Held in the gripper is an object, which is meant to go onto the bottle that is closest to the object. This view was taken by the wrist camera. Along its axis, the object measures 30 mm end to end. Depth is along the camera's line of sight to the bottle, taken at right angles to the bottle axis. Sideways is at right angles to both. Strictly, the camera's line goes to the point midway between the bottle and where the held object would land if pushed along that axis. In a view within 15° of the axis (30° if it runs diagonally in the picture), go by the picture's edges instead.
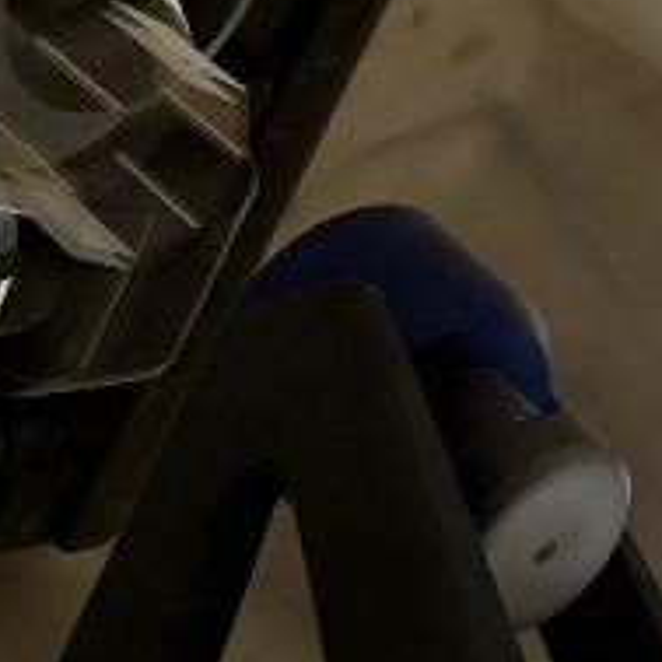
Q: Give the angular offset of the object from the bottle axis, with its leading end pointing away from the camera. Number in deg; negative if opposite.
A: +14
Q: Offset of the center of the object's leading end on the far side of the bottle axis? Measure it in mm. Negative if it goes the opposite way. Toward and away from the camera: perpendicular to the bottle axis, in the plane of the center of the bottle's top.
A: +12.9
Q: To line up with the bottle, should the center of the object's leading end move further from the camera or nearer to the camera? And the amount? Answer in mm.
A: Nearer, 12.9 mm
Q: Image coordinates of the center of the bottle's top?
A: [162, 172]
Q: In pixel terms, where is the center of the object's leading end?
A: [344, 331]
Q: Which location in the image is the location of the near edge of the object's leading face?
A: [268, 260]
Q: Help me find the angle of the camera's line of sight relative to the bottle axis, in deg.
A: 54°
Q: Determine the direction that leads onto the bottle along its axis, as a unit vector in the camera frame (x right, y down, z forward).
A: [-0.69, -0.50, 0.52]
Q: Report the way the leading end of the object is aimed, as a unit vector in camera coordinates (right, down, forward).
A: [-0.54, -0.44, 0.72]
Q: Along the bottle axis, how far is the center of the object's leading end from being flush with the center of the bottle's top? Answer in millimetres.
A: 17.4 mm
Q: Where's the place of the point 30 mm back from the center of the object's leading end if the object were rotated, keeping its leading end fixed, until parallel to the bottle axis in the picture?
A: [594, 553]
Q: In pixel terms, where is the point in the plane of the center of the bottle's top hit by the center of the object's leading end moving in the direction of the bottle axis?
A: [222, 224]
